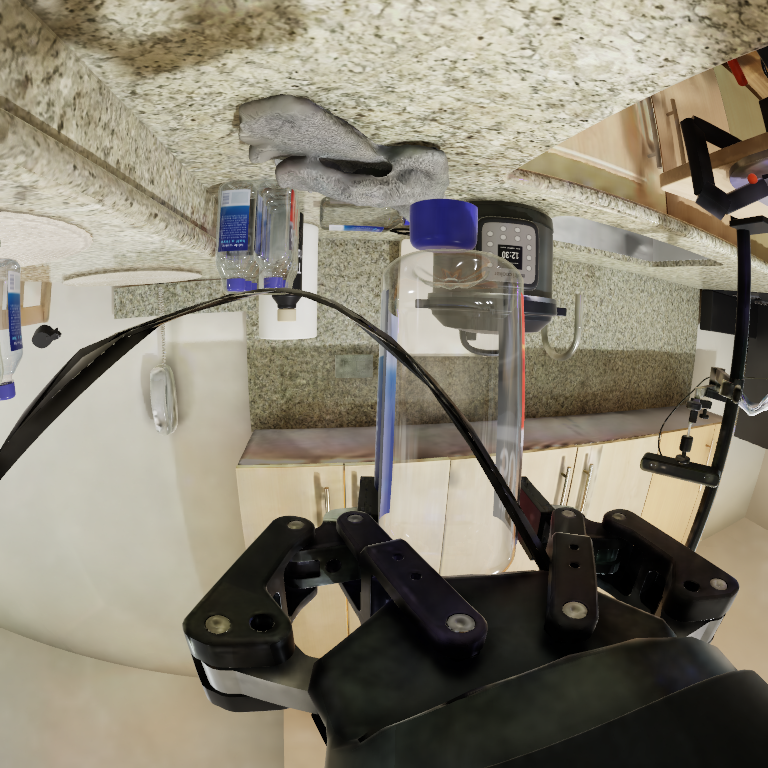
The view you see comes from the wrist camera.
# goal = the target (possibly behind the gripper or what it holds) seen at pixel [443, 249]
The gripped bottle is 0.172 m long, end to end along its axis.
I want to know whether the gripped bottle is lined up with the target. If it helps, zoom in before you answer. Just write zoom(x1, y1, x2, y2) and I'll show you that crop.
zoom(280, 230, 570, 520)
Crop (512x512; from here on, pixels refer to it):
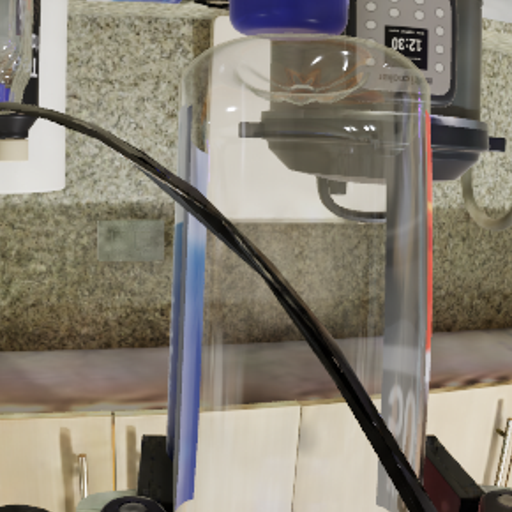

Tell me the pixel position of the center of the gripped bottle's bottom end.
(301, 68)

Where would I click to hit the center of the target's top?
(288, 35)

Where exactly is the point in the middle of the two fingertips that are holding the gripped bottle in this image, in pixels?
(286, 464)

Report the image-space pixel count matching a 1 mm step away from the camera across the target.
0.6

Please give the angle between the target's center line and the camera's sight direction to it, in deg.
81

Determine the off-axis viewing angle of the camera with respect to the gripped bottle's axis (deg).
68

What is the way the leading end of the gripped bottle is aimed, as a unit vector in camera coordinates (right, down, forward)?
[0.04, -1.00, 0.07]

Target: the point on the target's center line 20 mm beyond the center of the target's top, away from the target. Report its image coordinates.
(286, 111)

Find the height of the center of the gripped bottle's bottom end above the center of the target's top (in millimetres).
8

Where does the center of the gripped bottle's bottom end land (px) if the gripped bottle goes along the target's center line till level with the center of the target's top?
(302, 38)

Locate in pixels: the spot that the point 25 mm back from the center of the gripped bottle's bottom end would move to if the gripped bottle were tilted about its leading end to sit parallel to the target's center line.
(298, 162)

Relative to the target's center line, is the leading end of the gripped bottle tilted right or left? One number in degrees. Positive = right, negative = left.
-1

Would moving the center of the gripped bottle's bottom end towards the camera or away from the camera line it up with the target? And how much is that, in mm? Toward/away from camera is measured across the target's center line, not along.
Unclear from this view: probably between 15 mm towards and 2 mm towards. A closer look or another angle would help.

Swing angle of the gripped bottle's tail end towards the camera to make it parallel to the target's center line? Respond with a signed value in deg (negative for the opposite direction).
-16
